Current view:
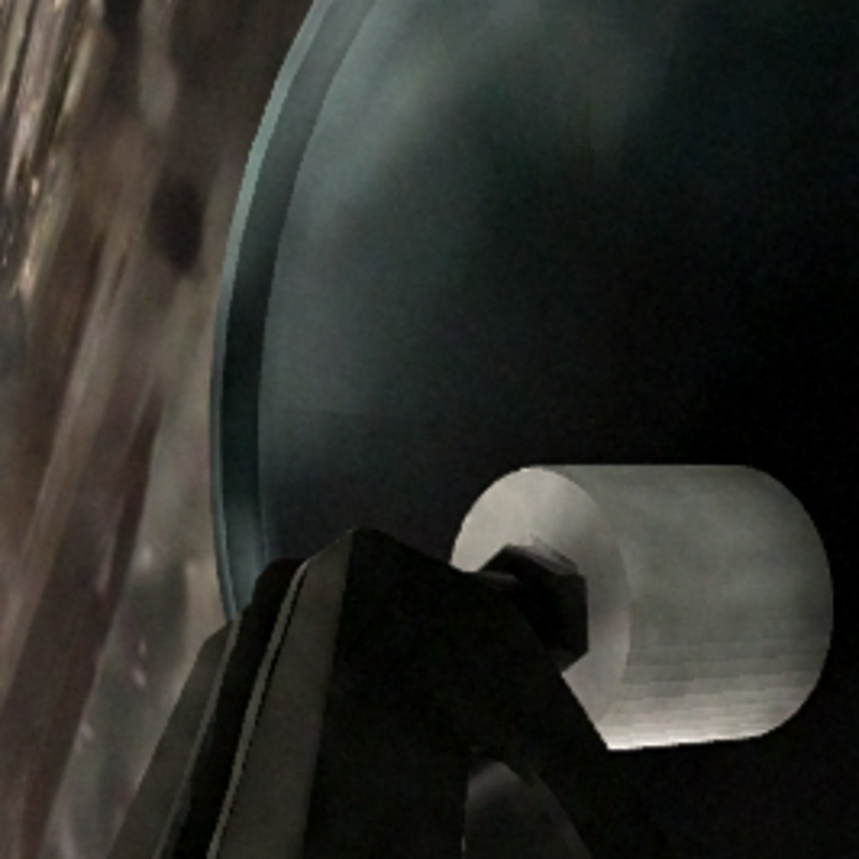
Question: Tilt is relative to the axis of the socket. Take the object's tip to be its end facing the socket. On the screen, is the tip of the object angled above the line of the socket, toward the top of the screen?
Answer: No
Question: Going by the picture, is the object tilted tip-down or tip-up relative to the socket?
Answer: tip-down
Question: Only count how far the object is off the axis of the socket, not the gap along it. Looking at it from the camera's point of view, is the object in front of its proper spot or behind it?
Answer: front
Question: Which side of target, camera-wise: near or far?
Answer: Near.
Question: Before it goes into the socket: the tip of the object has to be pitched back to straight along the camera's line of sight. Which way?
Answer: Toward the lens
